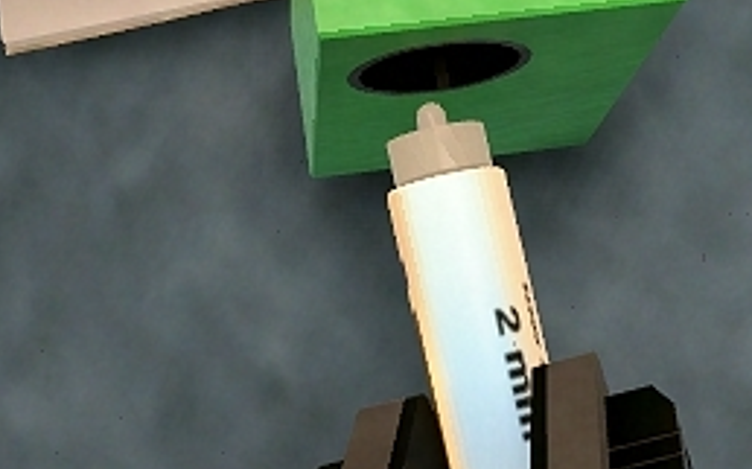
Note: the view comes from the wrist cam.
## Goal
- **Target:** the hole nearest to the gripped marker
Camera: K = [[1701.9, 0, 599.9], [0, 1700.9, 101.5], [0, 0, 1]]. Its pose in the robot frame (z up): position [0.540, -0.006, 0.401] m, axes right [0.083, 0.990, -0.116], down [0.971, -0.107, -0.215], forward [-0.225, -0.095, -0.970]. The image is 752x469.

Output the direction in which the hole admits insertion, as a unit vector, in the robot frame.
[-1.00, -0.08, 0.00]
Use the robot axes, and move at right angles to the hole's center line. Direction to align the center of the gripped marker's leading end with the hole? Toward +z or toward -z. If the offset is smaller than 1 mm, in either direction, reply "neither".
neither
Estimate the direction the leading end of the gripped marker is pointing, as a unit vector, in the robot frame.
[-0.99, -0.14, 0.10]
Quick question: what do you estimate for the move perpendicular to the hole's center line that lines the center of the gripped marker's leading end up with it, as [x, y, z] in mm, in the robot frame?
[-0.2, 1.9, 0.0]
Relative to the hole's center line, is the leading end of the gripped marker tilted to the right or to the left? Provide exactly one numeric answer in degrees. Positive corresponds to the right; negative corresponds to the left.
-4
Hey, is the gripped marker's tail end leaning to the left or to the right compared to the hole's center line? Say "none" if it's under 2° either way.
Right
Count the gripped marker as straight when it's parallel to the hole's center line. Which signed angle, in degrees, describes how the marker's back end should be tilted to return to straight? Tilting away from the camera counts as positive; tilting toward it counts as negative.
-5°
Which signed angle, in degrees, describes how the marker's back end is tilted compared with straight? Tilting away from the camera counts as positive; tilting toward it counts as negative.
+5°
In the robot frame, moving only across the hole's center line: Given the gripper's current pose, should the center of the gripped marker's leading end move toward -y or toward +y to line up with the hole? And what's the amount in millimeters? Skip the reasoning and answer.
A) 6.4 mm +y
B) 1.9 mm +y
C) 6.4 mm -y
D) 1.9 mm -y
B
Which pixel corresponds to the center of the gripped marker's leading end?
[427, 103]
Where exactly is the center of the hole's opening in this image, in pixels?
[440, 68]
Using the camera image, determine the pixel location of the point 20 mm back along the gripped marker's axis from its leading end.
[467, 279]
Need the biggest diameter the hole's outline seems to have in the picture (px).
163 px
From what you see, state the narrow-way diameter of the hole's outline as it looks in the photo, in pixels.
43 px
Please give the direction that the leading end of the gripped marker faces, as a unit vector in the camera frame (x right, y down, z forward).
[-0.23, -0.96, 0.14]
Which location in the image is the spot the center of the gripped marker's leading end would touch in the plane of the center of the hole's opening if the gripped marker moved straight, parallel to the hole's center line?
[423, 71]
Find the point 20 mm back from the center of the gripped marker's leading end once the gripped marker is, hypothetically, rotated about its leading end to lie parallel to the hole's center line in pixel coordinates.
[454, 280]
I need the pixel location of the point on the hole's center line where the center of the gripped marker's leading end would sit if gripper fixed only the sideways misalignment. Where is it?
[445, 100]
